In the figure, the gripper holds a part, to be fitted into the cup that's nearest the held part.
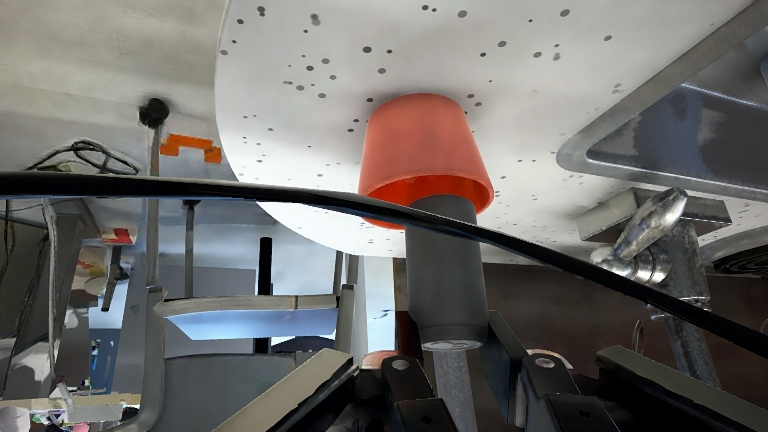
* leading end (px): [439, 207]
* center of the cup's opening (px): [424, 205]
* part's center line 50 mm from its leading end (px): [449, 336]
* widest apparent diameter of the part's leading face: 69 px
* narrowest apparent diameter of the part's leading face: 31 px
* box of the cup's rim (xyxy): [360, 175, 489, 229]
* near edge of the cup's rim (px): [420, 176]
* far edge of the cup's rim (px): [428, 228]
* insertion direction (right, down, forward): [-0.06, -0.92, 0.39]
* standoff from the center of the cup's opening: 5 mm
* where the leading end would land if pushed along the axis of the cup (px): [437, 196]
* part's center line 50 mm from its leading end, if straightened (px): [454, 337]
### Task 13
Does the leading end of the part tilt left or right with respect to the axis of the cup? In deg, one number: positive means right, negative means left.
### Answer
2
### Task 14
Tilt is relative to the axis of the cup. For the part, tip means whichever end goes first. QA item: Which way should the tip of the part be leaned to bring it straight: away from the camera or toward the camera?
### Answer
The tip should be leaned 3° toward the camera.
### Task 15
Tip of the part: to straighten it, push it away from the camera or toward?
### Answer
Toward
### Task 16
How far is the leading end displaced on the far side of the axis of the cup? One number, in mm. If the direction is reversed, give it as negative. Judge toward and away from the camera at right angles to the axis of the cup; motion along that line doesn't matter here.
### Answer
-8
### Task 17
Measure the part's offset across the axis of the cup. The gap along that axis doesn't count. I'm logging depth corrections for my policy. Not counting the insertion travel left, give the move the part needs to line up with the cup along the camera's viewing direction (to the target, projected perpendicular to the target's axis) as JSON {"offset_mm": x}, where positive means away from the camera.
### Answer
{"offset_mm": 8}
